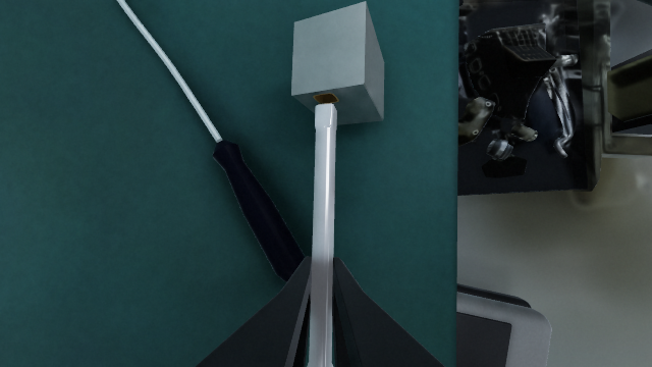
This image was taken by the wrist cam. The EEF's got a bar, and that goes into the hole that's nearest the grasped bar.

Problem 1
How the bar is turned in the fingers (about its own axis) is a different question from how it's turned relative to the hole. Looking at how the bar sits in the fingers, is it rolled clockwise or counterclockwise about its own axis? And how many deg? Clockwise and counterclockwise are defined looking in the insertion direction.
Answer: Counterclockwise, 17°

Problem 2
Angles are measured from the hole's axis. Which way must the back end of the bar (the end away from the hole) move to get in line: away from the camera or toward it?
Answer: Away from the camera

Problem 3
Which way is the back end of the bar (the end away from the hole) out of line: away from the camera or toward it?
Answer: Toward it

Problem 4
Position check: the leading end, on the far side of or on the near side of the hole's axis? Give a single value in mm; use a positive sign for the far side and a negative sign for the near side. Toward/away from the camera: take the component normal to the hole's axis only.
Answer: -8.2

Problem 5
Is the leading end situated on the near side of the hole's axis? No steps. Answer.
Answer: Yes
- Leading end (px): (326, 106)
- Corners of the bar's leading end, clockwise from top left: (314, 103), (333, 101), (337, 109), (320, 111)
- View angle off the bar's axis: 64°
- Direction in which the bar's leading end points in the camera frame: [0.02, -0.99, 0.13]
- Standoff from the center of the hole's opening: 7.6 mm
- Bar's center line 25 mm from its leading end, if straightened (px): (324, 155)
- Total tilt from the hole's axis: 4°
